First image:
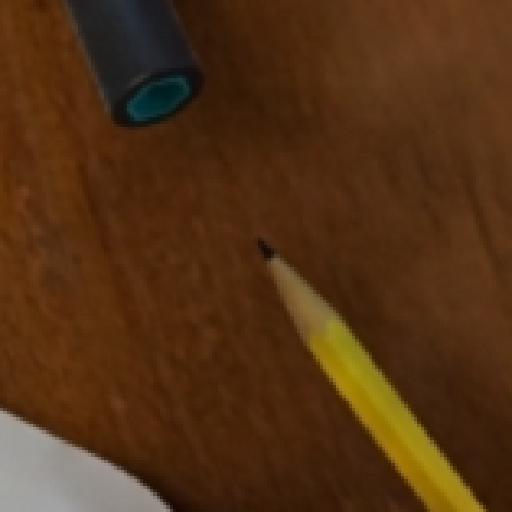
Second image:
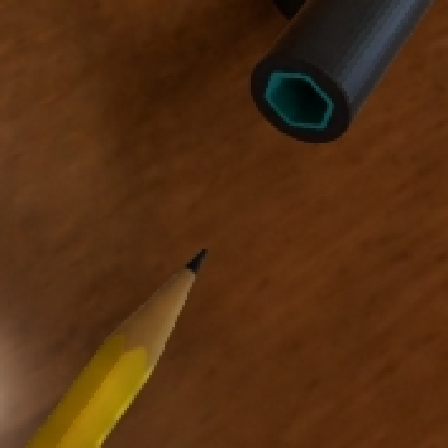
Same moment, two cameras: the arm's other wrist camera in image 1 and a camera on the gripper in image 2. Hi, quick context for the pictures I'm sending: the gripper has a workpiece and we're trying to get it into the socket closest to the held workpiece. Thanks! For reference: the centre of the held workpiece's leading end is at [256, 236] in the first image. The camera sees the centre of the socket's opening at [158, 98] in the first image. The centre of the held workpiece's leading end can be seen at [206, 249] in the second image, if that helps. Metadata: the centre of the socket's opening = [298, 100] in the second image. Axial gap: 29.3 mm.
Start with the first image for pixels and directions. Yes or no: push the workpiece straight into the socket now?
No. Tilt the workpiece's tail end 8 deg left and 6 deg to the near side, pivoting on its leading end. Move the workpiece 4.9 mm left and 1.4 mm to the near side. Then slide it straight in.
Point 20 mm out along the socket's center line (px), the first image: [204, 198]
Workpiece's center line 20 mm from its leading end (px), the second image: [124, 362]
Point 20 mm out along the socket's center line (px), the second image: [238, 182]
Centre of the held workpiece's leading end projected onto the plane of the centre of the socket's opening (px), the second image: [296, 124]
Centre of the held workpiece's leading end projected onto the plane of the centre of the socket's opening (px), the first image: [186, 89]
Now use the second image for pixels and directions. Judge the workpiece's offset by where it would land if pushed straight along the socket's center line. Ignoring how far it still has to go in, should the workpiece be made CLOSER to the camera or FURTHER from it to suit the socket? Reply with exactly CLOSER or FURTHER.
CLOSER
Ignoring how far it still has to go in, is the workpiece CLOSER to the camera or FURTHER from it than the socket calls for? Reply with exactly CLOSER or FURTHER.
FURTHER
